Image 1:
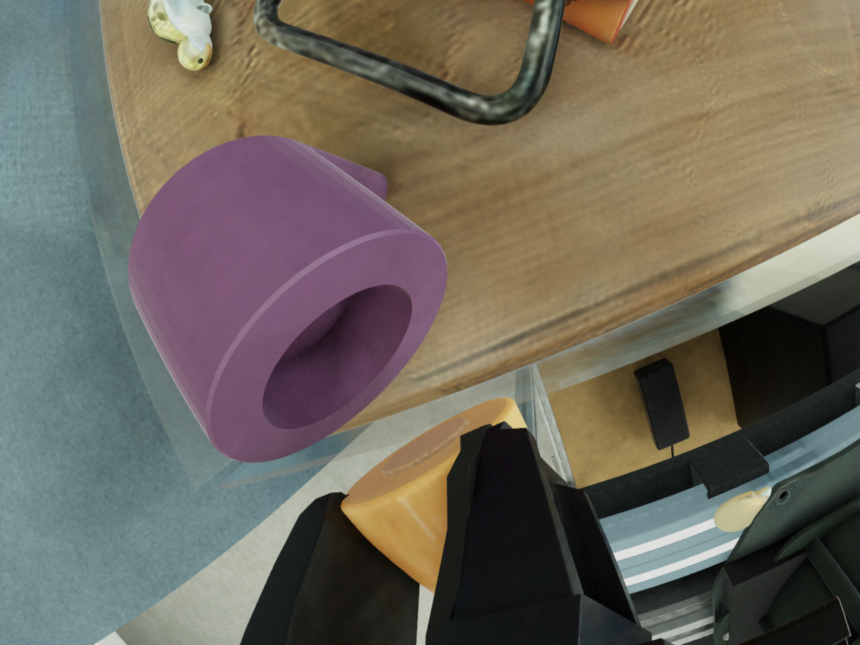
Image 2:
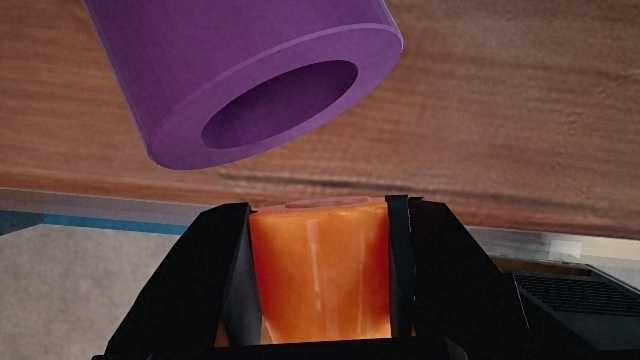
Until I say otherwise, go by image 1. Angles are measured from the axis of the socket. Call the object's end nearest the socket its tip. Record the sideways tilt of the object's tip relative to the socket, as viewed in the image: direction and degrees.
Right, 12°
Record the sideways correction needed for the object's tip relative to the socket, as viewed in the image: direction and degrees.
Left, 12°
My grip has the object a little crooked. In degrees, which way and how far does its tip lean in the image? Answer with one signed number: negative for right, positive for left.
-12°
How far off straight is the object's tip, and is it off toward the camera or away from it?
20°, toward the camera
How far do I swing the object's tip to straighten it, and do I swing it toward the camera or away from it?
20°, away from the camera
